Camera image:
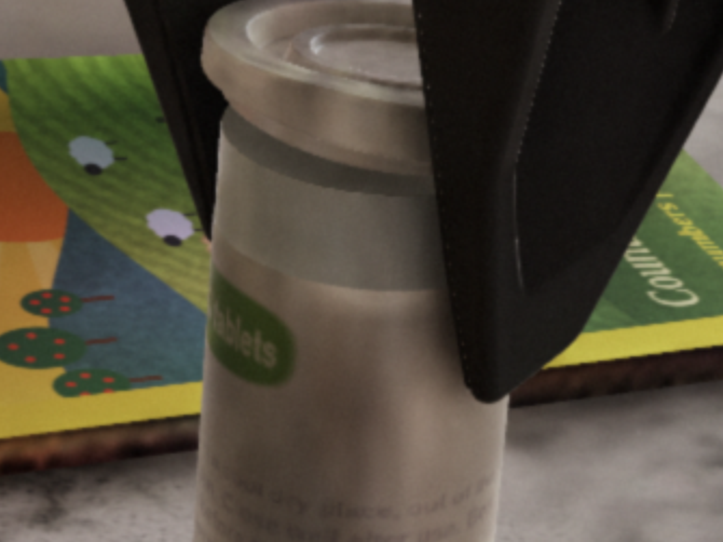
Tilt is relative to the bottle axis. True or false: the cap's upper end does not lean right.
false
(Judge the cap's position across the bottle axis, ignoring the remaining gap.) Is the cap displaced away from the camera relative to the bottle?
Yes
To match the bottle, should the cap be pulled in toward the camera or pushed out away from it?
Pulled in
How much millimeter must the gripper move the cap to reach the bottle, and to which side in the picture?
1.1 mm to the left
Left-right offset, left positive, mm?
-1.1 mm
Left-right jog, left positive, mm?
1.1 mm
